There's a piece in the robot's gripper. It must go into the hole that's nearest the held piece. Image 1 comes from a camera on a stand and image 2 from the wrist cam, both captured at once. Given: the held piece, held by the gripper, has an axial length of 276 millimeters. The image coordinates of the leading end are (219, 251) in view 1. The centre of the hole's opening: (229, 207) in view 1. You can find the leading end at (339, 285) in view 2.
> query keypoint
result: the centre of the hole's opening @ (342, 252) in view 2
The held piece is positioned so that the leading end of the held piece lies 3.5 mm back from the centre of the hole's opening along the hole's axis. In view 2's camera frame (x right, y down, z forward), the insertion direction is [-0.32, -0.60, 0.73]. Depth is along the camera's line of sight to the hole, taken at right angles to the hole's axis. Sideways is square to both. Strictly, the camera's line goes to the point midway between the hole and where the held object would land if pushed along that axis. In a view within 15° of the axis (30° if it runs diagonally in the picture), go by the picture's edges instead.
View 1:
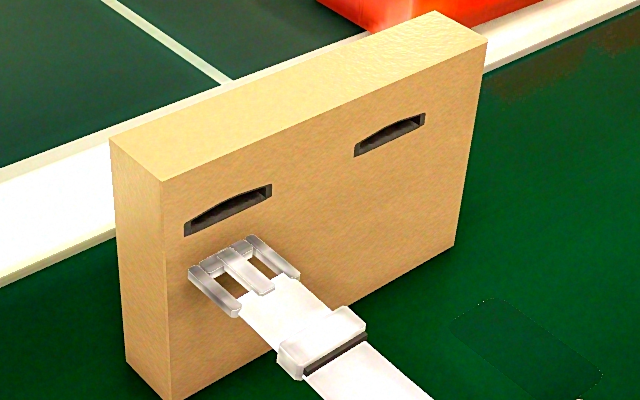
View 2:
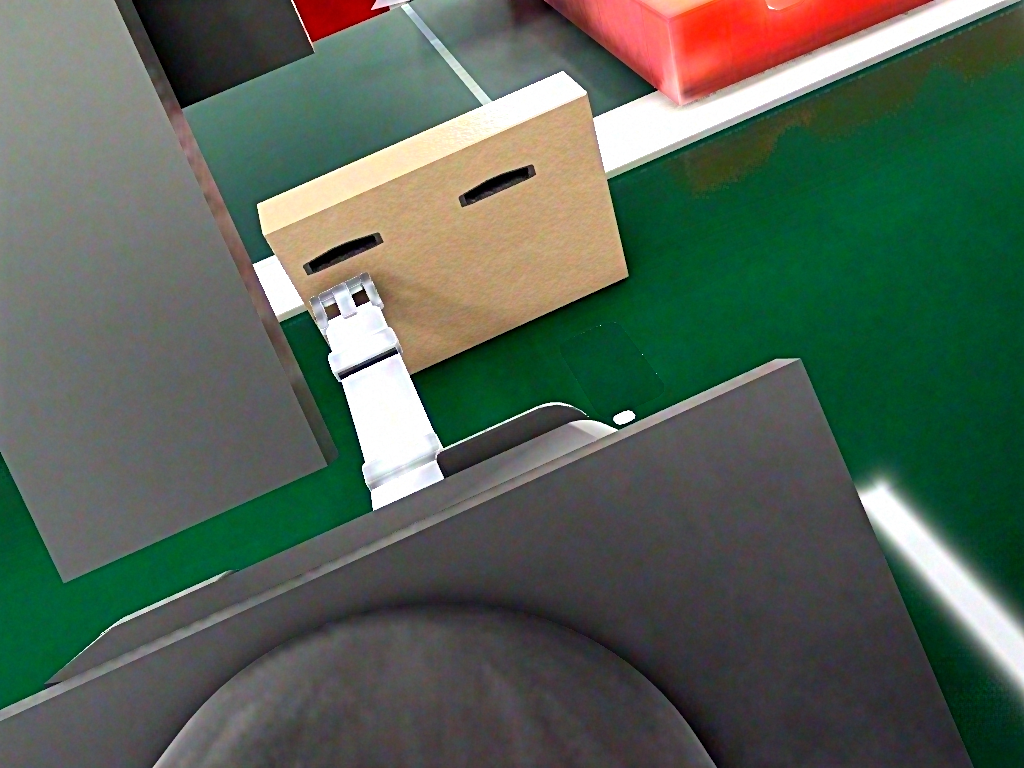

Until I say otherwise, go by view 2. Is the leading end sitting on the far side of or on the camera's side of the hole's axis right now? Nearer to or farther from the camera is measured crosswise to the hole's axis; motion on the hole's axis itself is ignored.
Far side

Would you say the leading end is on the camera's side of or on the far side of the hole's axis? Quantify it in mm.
9 mm to the far side
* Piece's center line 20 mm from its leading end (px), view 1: (272, 301)

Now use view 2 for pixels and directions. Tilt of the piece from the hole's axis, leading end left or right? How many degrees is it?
1° left
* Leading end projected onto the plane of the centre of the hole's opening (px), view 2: (337, 280)
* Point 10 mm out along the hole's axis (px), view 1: (255, 229)

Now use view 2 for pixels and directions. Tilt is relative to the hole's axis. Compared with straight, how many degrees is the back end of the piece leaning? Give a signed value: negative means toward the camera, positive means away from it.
+4°
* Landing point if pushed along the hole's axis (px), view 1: (210, 244)
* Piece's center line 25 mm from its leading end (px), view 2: (355, 332)

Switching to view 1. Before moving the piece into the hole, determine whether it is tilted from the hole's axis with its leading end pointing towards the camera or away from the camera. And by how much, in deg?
3° towards
